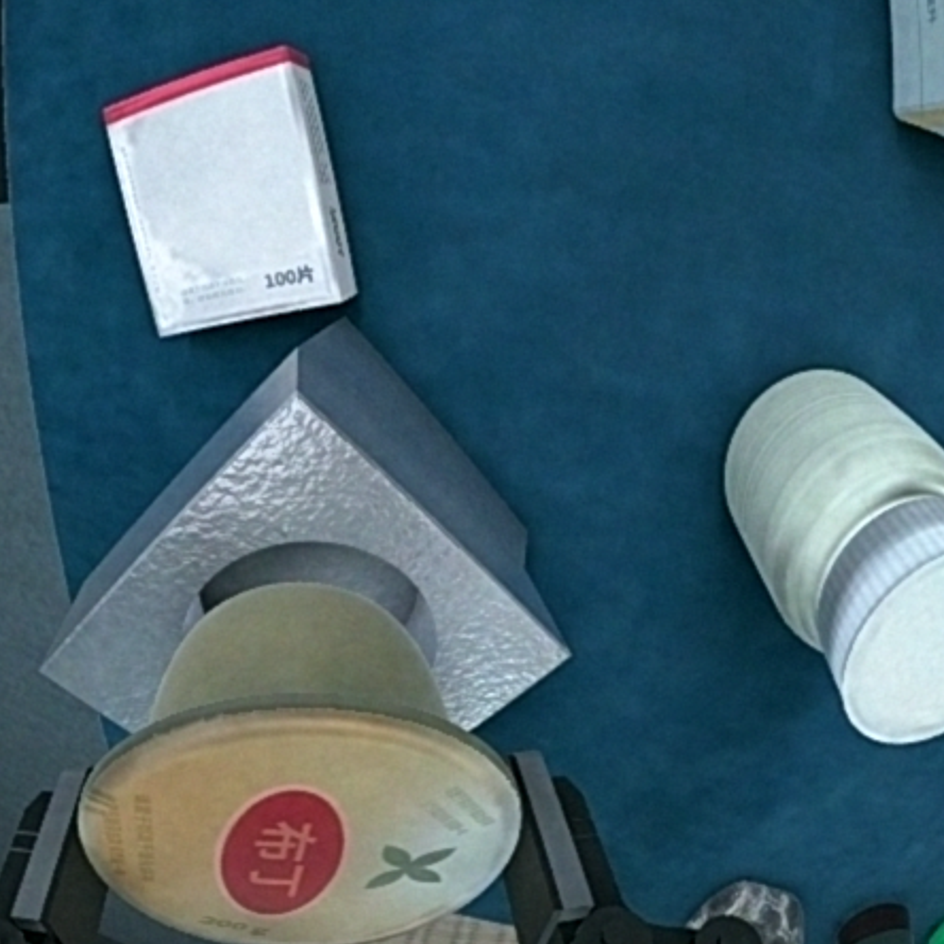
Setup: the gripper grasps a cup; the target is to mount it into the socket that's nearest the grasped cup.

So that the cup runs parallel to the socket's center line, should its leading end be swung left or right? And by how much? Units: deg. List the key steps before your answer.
Leading end at x=298, y=676
50 mm back along its center line: x=300, y=863
If it were straight, that would be at x=296, y=859
The difference has a component of 3.7 px right
At about 5.83 px/mm, that's 3.7 / 5.83 = 0.6 mm
Its rear end leans asin(0.6 / 50) = 1° that way, so its leading end points left
Final answer: right, 1°
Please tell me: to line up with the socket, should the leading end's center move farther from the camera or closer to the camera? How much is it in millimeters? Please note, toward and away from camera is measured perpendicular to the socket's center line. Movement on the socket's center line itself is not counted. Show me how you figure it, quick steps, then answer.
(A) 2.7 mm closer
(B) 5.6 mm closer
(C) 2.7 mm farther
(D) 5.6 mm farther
Leading end at x=298, y=676, socket at x=309, y=654
Gap along the axis ≈ 11.5 mm
Pushed straight in, it lands at x=298, y=646
Its miss has a component of 8.6 px closer to the camera
Scale that way ≈ 3.24 px/mm
Offset = 8.6 / 3.24 = 2.7 mm
Final answer: C
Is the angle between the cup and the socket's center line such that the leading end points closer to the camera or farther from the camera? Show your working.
If it were straight, the cup would be seen about 40° from end-on
It's seen about 41° from end-on
Its rear end leans 41 - 40 = 1° farther from the camera, so its leading end points closer to the camera
Final answer: closer
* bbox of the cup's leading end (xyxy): [181, 579, 414, 753]
